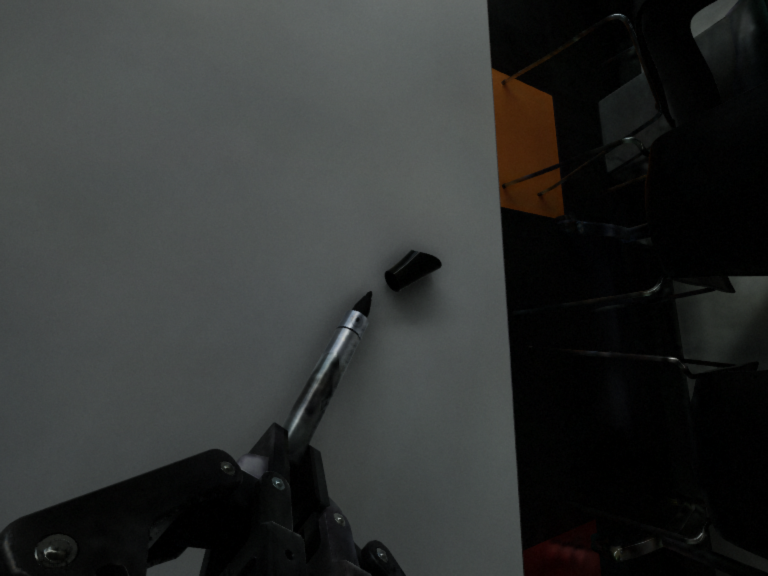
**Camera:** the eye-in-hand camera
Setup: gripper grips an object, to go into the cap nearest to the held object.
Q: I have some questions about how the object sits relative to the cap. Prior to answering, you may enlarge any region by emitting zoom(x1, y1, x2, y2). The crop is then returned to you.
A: zoom(330, 240, 430, 340)
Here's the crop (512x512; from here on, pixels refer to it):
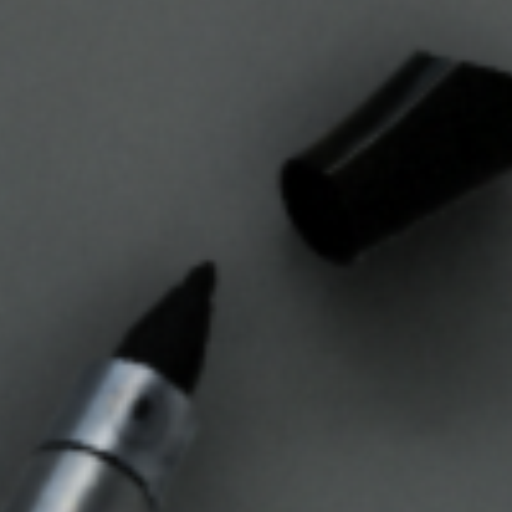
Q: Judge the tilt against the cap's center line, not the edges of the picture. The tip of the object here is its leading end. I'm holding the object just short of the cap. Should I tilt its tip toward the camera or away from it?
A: Toward the camera.
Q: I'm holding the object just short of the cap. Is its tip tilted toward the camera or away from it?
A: Away from the camera.
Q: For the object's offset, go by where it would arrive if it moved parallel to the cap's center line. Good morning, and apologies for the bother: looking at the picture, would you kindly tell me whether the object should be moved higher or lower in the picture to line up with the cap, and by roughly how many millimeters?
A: Lower, by 1.5 mm
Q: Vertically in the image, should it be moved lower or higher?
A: Lower
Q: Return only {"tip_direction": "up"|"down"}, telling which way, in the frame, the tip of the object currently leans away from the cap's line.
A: {"tip_direction": "up"}
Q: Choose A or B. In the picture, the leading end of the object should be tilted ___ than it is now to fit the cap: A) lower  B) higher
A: A
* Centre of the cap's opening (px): (318, 211)
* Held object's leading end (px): (210, 263)
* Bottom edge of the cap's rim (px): (345, 256)
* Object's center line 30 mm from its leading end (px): (114, 445)
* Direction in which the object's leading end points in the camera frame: [0.34, -0.69, 0.64]
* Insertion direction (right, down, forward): [0.76, -0.46, 0.46]
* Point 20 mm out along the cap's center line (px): (198, 284)
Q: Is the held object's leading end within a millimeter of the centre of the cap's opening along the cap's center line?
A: No
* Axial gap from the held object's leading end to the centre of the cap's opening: 1.66 cm
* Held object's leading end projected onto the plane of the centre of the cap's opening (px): (309, 203)
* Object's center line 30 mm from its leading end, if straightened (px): (13, 382)
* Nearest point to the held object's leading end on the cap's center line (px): (219, 272)
